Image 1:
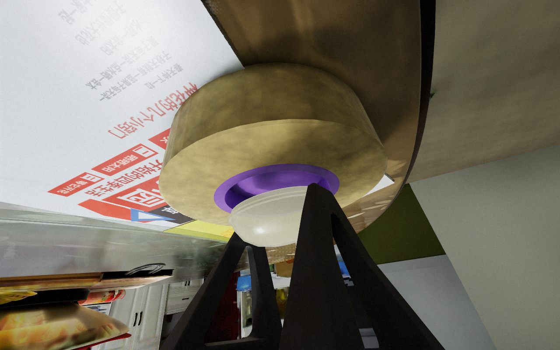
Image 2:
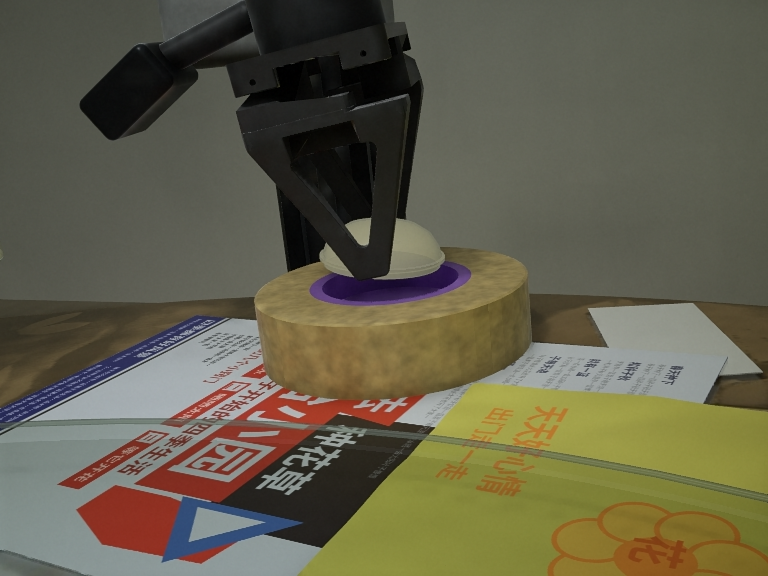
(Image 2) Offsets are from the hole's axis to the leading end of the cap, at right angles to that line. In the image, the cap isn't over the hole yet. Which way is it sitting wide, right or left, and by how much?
Left, 2.8 mm

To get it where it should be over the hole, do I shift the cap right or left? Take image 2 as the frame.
right

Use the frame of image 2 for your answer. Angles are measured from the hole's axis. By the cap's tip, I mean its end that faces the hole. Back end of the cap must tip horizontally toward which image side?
Left

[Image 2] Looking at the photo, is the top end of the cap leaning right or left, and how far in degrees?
Right, 7°

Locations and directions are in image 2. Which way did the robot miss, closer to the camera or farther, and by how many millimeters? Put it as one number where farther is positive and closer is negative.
+3.9 mm

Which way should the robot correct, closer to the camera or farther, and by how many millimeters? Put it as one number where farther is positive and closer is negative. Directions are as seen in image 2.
-3.9 mm

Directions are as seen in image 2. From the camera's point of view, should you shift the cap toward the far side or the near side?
The near side
